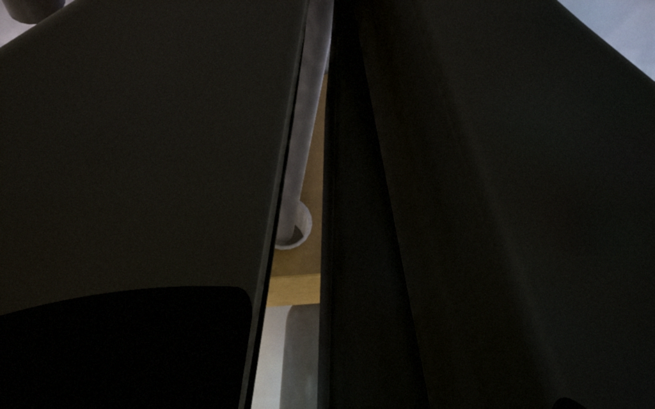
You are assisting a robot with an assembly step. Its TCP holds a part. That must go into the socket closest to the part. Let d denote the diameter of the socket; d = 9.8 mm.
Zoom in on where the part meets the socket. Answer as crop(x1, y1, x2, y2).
crop(220, 150, 350, 280)
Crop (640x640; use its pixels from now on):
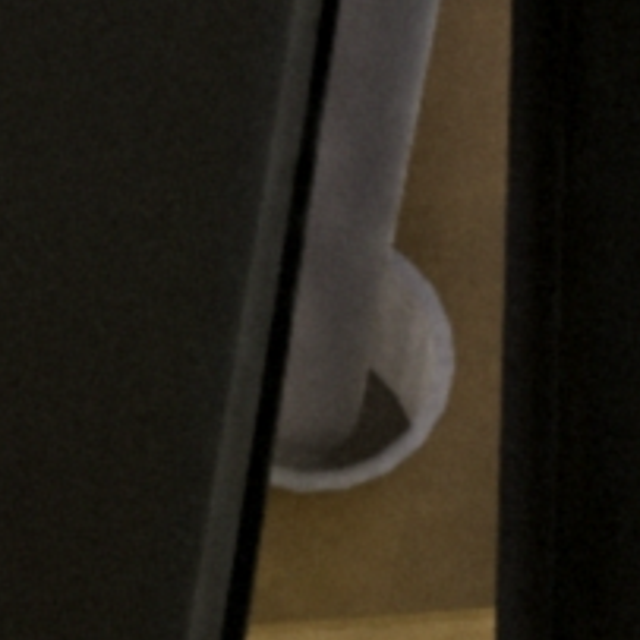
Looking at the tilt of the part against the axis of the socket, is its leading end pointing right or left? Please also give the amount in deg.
left, 1°
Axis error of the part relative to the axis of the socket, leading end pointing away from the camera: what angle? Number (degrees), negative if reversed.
-1
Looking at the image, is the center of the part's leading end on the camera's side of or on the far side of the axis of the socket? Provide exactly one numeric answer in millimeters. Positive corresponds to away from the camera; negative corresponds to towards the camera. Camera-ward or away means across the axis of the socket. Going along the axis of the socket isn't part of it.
-2.3
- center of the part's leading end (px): (304, 402)
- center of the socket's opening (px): (310, 355)
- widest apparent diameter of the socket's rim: 250 px
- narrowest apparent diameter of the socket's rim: 230 px
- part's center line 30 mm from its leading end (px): (358, 51)
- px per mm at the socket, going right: 25.4
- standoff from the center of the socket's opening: 0.9 mm
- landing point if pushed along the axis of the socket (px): (303, 410)
